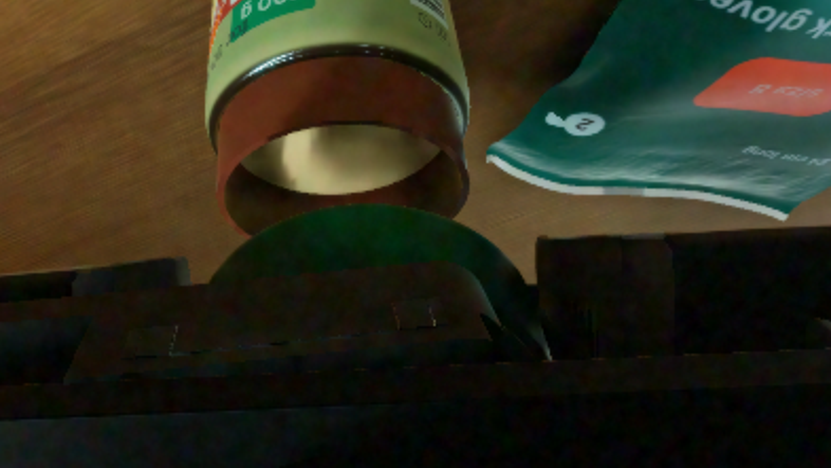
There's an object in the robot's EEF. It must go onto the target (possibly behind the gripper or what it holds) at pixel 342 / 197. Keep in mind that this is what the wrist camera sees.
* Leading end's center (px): (365, 338)
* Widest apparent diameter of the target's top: 253 px
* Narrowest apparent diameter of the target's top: 140 px
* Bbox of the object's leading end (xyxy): [196, 202, 535, 450]
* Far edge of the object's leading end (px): (371, 450)
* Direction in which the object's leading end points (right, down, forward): [0.04, -0.50, 0.87]
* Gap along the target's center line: 39.8 mm
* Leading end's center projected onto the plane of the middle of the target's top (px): (351, 170)

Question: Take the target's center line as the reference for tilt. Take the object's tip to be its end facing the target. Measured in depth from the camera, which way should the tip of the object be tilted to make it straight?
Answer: Toward the camera

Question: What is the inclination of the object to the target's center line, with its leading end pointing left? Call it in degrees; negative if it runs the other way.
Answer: -1

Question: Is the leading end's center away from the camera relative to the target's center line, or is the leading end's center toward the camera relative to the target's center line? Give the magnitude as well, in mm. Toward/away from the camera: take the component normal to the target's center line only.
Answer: Toward, 10.6 mm
